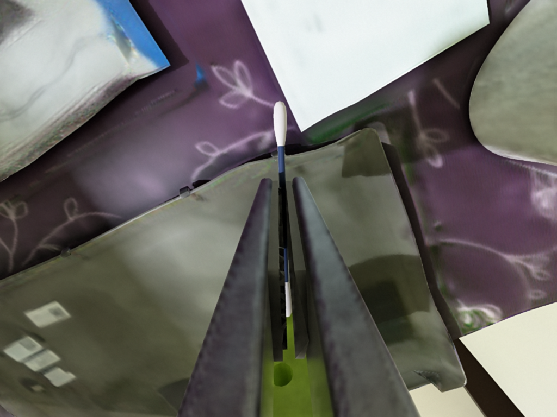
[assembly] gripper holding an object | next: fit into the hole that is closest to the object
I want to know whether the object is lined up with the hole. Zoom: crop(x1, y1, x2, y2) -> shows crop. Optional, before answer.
crop(210, 227, 400, 417)
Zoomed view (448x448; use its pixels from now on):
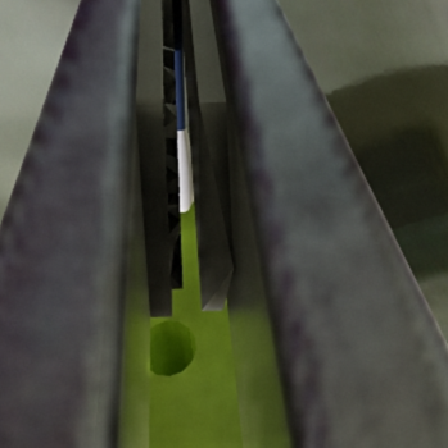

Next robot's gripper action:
Swing the object's tail end 6 degrees left and 10 degrees closer to the camera, pivoting on its leading end. Shift the object 5.9 mm left. Then slide it straight in.

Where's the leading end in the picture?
x=181, y=211

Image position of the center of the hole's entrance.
x=168, y=347

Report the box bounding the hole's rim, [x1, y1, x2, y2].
[141, 321, 196, 375]

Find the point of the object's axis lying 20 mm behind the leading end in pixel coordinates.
x=178, y=98

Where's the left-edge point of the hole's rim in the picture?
x=140, y=352

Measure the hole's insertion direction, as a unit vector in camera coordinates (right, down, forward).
[0.12, 0.94, 0.33]

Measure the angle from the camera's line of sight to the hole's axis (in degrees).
37

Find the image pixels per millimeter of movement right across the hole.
5.5

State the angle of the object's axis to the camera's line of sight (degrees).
57

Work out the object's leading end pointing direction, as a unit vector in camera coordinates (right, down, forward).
[0.04, 0.99, 0.16]

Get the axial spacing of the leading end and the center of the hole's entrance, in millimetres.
28.7

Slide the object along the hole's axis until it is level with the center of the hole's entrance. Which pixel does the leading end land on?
x=199, y=333

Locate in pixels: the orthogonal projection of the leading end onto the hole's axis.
x=147, y=223

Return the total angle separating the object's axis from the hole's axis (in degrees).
11
